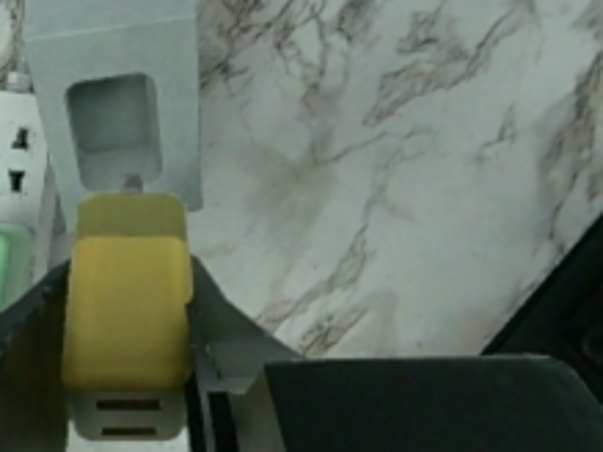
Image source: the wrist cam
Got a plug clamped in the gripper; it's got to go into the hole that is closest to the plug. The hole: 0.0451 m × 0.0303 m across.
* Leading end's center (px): (131, 189)
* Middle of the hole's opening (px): (116, 136)
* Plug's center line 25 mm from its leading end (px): (130, 265)
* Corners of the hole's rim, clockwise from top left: (61, 84), (154, 69), (163, 180), (83, 194)
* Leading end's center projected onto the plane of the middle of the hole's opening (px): (117, 126)
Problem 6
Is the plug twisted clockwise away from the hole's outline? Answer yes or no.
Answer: Yes
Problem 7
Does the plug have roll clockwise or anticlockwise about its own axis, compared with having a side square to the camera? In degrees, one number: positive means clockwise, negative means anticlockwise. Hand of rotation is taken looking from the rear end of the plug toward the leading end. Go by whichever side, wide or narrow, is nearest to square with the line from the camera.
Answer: 0
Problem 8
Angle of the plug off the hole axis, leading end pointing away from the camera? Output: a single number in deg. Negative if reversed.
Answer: -12
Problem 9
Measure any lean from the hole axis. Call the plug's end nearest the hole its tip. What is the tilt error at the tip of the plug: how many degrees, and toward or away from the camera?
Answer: 12° toward the camera
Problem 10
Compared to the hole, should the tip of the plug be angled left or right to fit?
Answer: Left.
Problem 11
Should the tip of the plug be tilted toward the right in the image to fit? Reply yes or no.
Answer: no
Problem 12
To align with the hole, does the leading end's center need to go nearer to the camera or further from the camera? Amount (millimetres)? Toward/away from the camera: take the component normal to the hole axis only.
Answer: 3.6 mm further
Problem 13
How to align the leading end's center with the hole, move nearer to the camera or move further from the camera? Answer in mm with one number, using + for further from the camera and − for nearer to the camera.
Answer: +3.6
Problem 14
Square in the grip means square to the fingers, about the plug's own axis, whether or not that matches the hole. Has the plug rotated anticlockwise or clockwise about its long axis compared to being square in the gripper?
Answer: Clockwise
